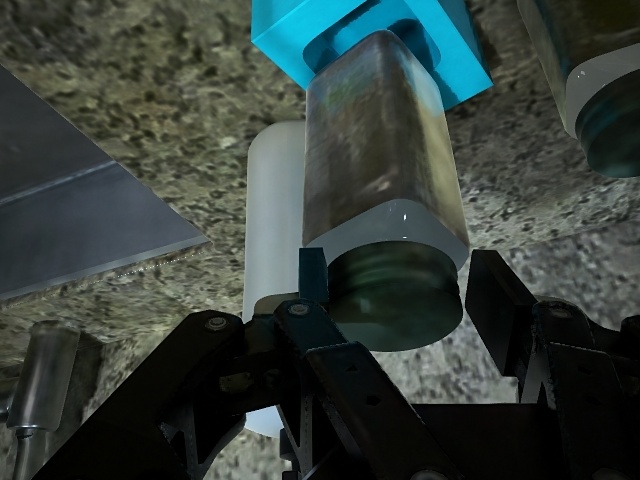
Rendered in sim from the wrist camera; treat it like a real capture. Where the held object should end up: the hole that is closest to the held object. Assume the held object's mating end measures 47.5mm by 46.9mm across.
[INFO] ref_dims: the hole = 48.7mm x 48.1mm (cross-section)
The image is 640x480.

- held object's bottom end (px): [372, 86]
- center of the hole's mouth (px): [372, 57]
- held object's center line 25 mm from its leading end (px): [377, 124]
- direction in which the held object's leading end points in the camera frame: [-0.01, -0.79, 0.61]
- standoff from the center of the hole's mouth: 5.9 mm
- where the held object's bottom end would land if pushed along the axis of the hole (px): [371, 77]

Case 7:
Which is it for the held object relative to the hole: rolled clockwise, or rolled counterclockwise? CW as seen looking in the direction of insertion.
counterclockwise

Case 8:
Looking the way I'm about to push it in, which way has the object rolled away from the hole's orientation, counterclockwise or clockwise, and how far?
Counterclockwise, 3°.

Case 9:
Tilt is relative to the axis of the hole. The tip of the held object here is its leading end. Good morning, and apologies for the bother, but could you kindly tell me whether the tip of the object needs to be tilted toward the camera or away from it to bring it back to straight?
Toward

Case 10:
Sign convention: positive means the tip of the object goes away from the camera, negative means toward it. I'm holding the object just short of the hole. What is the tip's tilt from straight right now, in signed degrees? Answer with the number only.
6

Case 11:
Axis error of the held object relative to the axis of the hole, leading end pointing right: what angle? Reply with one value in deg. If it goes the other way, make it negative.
1

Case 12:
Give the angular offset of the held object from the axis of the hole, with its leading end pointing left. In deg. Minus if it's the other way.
-1

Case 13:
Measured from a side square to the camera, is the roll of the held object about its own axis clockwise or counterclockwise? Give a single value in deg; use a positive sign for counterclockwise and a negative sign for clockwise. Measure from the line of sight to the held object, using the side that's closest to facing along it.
31

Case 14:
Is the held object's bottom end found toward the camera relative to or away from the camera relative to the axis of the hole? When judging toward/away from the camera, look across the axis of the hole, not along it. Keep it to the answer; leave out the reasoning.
away
